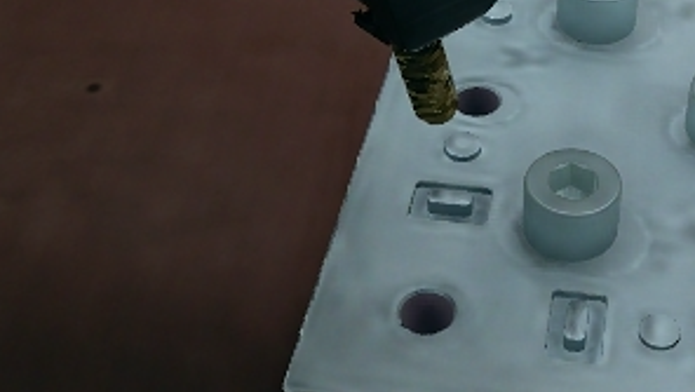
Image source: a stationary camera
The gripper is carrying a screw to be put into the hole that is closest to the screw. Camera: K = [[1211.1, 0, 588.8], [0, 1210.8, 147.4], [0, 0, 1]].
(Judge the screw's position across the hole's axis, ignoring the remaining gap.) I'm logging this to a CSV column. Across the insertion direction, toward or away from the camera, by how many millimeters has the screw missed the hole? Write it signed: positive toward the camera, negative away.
-2
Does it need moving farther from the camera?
No.
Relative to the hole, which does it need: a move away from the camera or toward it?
toward
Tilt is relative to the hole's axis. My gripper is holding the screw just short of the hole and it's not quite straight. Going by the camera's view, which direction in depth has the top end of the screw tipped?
Toward the camera
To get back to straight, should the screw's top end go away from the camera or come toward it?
Away
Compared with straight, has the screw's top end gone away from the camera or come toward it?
Toward
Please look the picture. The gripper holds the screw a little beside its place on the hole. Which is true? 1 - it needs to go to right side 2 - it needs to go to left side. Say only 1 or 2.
2
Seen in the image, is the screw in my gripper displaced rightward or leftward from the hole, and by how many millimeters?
Rightward, 2 mm
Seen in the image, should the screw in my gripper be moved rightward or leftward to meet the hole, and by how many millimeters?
Leftward, 2 mm
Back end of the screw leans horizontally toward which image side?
Left
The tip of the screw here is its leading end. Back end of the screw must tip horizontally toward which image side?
Right
